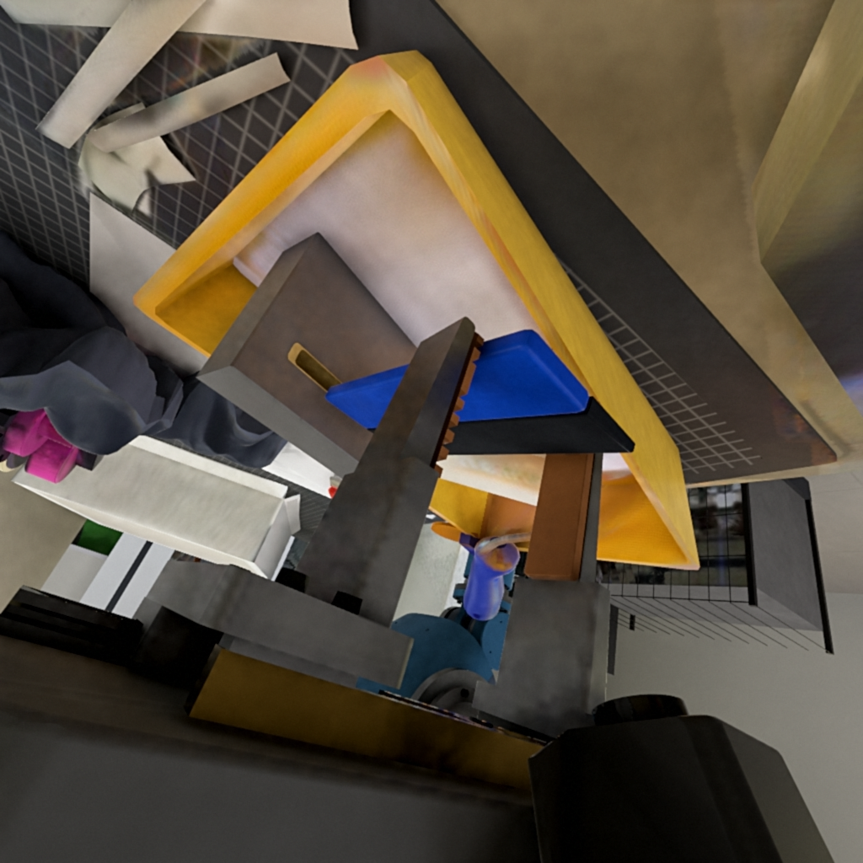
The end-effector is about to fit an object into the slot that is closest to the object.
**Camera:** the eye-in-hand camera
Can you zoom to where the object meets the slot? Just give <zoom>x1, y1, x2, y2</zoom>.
<zoom>220, 190, 720, 690</zoom>
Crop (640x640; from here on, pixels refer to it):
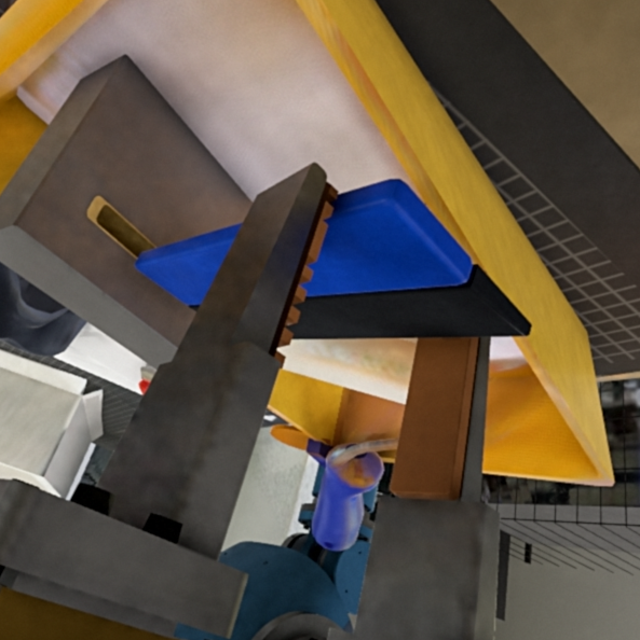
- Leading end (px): [194, 302]
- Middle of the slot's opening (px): [156, 261]
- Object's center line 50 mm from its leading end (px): [297, 292]
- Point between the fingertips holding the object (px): [382, 271]
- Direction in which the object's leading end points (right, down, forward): [-0.62, 0.04, 0.78]
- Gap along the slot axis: 10.6 mm
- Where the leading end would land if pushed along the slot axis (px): [171, 304]
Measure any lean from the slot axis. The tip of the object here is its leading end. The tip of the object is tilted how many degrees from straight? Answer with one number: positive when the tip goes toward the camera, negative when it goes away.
-14°
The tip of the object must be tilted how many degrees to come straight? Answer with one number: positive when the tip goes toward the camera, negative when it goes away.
+14°
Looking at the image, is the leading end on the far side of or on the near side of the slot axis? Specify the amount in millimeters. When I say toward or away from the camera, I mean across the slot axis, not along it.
Far side, 3.4 mm
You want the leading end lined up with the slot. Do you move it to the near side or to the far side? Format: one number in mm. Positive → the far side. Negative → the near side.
-3.4
